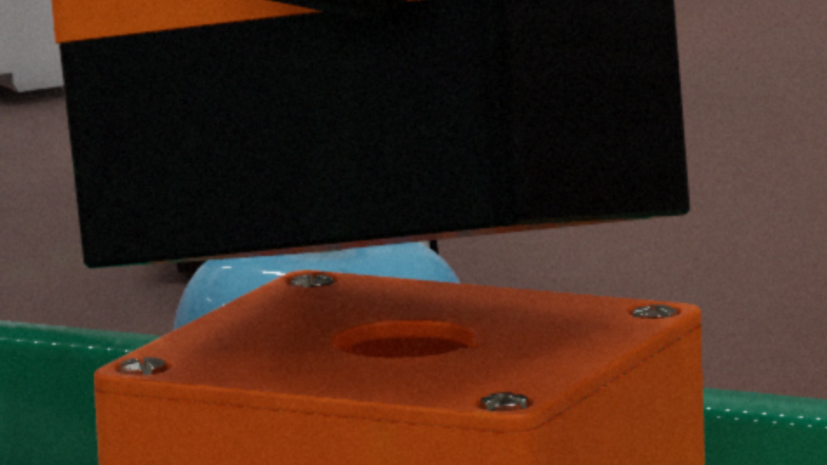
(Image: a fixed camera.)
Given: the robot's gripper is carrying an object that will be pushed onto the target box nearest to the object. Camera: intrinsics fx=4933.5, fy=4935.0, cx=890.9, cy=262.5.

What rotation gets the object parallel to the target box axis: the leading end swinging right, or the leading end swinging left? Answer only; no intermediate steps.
left
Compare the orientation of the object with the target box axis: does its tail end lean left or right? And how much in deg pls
left, 3°
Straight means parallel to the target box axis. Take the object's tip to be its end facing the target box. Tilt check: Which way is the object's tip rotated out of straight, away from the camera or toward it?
The tip is rotated 15° toward the camera.
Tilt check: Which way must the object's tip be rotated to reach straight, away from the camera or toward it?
The tip must be rotated 15° away from the camera.
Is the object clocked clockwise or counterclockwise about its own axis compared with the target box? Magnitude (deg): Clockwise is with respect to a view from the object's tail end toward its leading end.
0°
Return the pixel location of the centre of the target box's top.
(403, 337)
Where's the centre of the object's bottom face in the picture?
(394, 241)
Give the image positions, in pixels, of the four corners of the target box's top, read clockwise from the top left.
(82, 374), (293, 266), (711, 303), (527, 418)
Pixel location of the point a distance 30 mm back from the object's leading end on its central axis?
(376, 55)
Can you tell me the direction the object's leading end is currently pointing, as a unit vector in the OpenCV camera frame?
[0.09, 1.00, 0.00]
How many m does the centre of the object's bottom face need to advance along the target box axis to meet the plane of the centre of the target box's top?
0.0170 m
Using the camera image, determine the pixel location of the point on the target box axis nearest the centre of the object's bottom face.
(399, 236)
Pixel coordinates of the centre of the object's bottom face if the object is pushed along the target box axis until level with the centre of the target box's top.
(398, 343)
